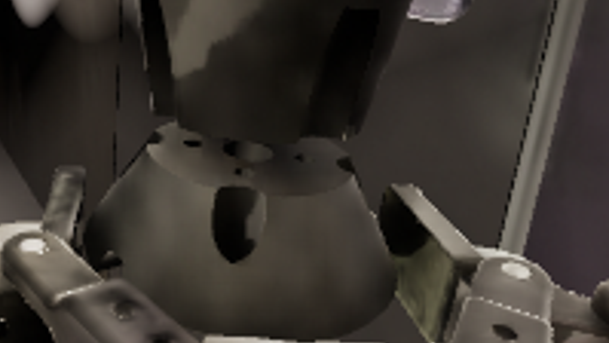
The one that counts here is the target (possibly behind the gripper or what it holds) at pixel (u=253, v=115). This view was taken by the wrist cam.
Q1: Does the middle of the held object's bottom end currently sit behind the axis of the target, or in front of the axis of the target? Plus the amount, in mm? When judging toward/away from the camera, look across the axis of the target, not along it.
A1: Hard to tell from this view: somewhere between 15.0 mm in front and 1.0 mm in front. I'd look again from closer, or from another side.
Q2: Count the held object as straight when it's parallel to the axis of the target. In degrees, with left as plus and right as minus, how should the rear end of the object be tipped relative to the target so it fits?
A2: -2°
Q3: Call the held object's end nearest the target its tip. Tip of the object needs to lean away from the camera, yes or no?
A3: Yes
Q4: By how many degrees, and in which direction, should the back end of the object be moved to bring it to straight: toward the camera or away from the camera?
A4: 5°, toward the camera
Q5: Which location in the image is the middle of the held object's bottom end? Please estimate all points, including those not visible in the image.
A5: [247, 150]
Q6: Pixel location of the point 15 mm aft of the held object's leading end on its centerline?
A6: [239, 208]
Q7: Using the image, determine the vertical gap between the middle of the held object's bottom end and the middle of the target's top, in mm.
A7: 7.7
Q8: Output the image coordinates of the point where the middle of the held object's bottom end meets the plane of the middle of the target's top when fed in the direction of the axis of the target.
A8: [251, 118]
